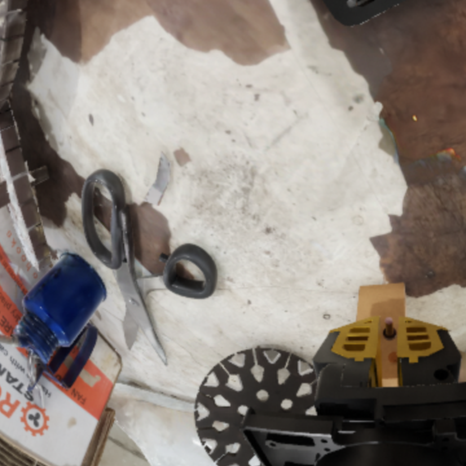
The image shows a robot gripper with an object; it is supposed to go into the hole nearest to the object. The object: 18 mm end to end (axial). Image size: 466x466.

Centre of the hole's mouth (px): (394, 357)
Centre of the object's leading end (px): (389, 334)
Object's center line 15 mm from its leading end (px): (388, 323)
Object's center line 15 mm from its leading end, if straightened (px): (386, 319)
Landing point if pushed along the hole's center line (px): (395, 360)
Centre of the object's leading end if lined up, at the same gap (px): (389, 331)
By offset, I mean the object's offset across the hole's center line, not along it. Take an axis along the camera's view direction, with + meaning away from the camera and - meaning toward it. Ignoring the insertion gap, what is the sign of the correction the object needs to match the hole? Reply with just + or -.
+
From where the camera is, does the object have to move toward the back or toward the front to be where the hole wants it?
back
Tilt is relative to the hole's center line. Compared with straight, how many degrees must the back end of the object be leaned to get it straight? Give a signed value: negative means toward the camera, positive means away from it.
+11°
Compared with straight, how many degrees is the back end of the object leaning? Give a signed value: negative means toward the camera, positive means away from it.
-11°
